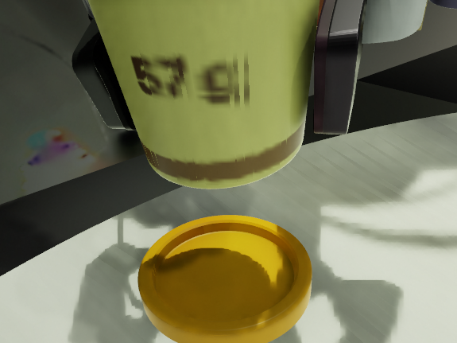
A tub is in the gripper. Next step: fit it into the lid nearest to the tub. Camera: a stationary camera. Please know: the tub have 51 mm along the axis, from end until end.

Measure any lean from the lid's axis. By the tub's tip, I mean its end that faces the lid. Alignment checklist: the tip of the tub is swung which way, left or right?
right

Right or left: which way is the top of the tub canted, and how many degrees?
Left, 2 degrees

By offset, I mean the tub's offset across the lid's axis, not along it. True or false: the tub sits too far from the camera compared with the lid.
True

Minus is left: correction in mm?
-3.4 mm

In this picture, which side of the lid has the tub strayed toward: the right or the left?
It has strayed toward the right.

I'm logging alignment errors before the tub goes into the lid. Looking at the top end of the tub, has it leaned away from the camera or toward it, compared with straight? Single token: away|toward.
toward

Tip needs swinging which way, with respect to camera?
Toward the camera.

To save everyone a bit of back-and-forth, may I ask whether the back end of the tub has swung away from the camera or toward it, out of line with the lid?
Toward
